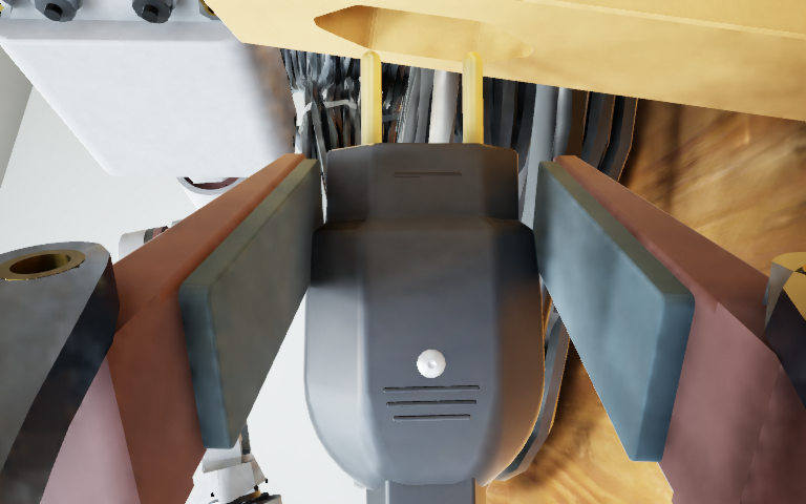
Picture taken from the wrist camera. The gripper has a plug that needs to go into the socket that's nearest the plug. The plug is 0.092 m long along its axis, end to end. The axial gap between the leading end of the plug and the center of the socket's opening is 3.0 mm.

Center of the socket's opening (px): (422, 37)
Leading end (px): (421, 52)
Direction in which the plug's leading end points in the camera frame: [-0.01, -1.00, 0.00]
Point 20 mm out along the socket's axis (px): (406, 143)
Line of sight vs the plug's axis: 70.3°
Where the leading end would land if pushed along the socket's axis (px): (424, 36)
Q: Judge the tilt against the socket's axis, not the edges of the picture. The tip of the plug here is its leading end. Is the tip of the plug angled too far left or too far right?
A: Too far left
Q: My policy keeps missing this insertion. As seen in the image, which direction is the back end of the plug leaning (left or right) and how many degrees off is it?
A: Right, 9.2 degrees
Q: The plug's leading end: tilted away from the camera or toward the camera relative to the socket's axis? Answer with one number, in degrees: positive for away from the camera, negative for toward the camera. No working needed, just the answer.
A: 0.9
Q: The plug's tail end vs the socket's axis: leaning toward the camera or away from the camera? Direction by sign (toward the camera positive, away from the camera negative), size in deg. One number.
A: 0.9
